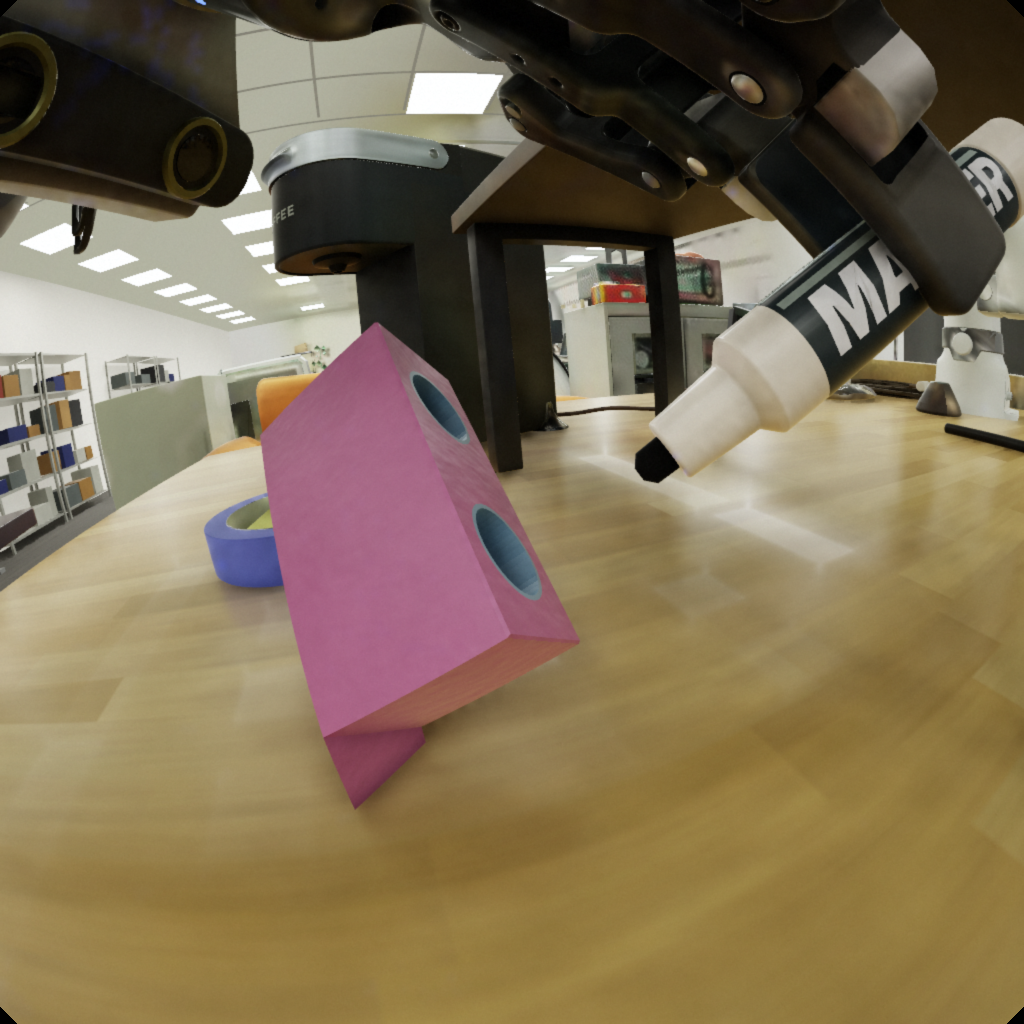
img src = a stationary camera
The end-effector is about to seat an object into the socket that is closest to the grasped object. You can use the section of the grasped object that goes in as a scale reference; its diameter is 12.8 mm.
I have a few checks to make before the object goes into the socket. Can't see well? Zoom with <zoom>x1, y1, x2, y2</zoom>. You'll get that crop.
<zoom>260, 230, 830, 800</zoom>
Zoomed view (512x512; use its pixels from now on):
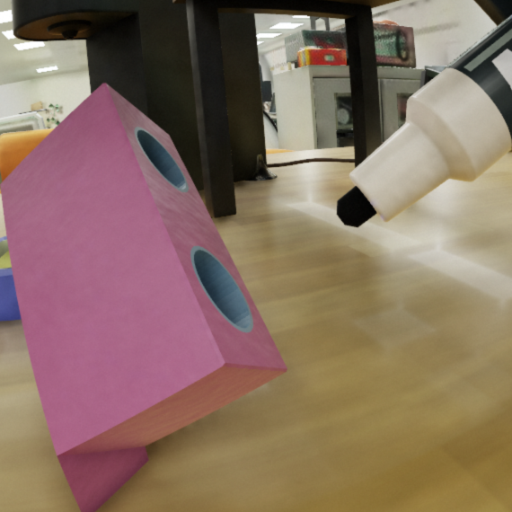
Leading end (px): (340, 219)
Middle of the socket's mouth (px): (223, 288)
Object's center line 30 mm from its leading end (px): (471, 115)
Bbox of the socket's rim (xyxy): [194, 249, 250, 328]
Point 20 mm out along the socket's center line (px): (308, 230)
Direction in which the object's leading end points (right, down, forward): [-0.75, 0.60, 0.28]
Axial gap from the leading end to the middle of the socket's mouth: 26.2 mm
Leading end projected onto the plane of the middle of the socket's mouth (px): (219, 300)
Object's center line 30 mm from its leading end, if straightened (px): (476, 124)
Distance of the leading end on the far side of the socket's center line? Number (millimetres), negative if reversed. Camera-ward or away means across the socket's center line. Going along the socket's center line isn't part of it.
-5.9
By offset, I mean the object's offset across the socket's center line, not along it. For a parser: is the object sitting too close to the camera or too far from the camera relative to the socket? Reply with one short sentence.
It is too close to the camera.
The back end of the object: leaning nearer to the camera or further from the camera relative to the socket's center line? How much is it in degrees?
Nearer, 1°
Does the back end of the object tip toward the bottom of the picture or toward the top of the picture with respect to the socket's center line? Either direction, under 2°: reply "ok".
Up
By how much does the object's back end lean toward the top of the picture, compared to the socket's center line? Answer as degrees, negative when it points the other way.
4
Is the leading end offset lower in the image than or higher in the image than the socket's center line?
Lower
